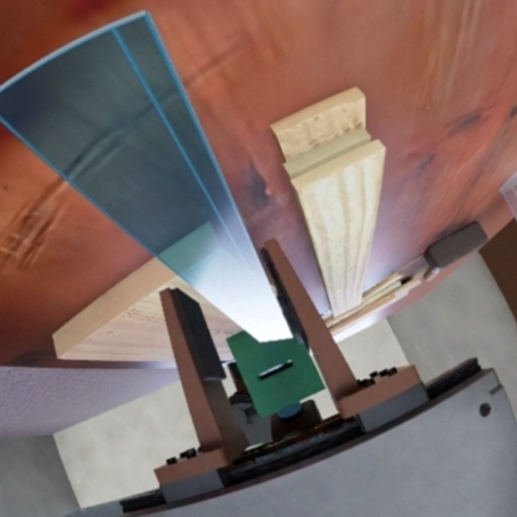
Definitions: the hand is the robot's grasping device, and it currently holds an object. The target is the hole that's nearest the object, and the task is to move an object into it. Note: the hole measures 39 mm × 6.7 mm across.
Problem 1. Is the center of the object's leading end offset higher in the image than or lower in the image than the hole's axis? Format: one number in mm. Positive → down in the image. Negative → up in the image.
-32.0

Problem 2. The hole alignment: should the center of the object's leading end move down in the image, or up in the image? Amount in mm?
32.0 mm down

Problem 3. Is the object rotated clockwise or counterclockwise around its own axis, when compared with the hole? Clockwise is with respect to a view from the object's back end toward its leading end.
clockwise

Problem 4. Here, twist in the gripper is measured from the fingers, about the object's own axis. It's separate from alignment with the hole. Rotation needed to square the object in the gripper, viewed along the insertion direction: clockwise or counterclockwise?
Counterclockwise

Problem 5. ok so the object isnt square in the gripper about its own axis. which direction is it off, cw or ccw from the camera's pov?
cw

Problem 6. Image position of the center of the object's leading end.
(276, 339)

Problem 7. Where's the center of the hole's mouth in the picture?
(275, 370)

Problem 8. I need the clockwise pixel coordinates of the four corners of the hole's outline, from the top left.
(256, 375), (291, 359), (293, 365), (259, 381)

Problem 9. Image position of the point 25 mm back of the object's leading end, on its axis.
(273, 335)

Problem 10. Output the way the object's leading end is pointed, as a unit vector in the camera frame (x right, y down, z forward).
[0.14, 0.22, 0.96]

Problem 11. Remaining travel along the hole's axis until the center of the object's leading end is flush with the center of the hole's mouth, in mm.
Hard to tell from nearly end-on: probably 0 to 20 mm. A side view would help.

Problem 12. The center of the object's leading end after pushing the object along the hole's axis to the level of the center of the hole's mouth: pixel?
(276, 339)

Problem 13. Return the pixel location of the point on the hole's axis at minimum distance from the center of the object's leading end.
(274, 370)

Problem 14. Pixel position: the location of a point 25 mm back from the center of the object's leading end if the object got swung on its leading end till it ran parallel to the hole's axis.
(273, 335)
